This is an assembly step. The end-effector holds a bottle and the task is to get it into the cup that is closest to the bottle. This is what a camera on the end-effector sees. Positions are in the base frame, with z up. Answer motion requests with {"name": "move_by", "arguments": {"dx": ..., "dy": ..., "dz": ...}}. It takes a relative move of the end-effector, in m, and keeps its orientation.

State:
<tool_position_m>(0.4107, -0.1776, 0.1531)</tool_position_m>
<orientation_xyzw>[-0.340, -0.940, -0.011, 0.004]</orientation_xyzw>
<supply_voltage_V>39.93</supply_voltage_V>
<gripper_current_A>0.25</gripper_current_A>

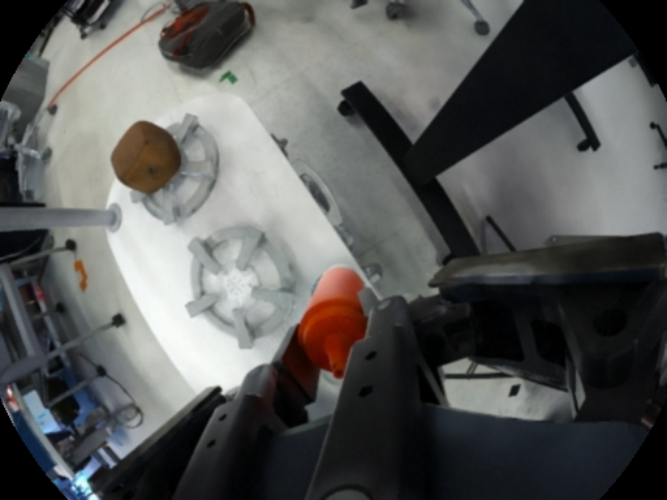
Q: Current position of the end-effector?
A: (0.4107, -0.1776, 0.1531)

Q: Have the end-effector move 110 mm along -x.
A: {"name": "move_by", "arguments": {"dx": -0.1100, "dy": 0.0000, "dz": 0.0000}}
